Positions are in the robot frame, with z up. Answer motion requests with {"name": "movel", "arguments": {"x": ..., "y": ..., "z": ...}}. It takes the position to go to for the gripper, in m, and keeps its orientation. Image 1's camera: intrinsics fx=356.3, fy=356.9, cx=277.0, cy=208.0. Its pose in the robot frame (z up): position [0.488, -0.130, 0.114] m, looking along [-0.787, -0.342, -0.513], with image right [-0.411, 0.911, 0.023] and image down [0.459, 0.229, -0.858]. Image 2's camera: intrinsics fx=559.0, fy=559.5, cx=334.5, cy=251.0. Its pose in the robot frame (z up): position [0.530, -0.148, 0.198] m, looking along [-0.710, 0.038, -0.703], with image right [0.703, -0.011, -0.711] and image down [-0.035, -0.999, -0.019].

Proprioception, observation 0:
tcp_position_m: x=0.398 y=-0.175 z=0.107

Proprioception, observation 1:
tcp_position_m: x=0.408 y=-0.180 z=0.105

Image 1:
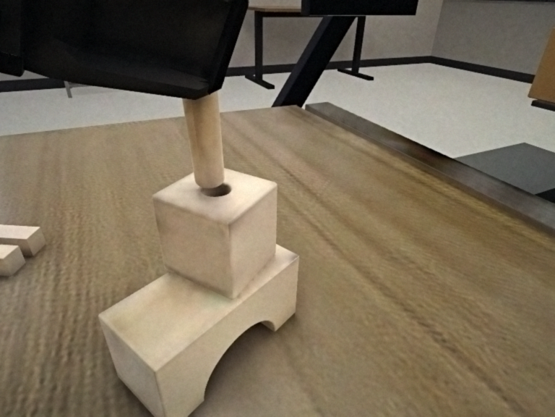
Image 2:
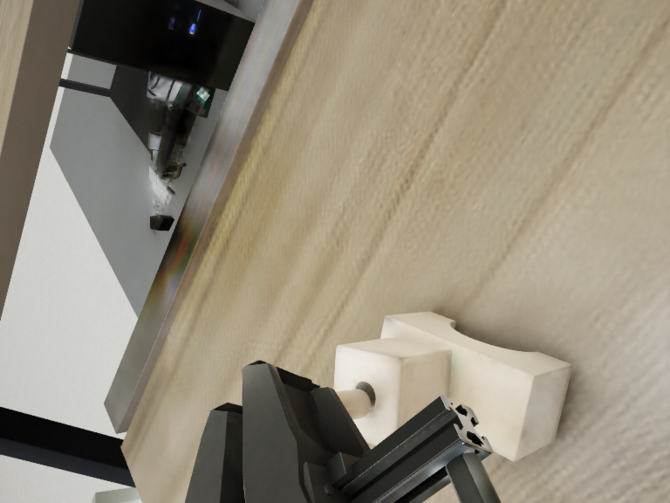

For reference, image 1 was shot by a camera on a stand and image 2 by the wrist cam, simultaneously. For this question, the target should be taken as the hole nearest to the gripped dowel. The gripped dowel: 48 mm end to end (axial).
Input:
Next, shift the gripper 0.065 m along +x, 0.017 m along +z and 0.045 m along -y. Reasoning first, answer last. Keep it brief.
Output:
Now at x=0.408 y=-0.180 z=0.105
Move by x=0.065 y=-0.045 z=0.017
x: 0.408 + 0.065 = 0.473
y: -0.180 - 0.045 = -0.225
z: 0.105 + 0.017 = 0.122
So: {"name": "movel", "arguments": {"x": 0.473, "y": -0.225, "z": 0.122}}

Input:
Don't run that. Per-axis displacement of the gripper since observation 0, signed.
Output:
x=0.010 y=-0.005 z=-0.002

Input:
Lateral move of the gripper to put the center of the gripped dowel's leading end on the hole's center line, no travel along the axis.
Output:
{"name": "movel", "arguments": {"x": 0.407, "y": -0.178, "z": 0.105}}
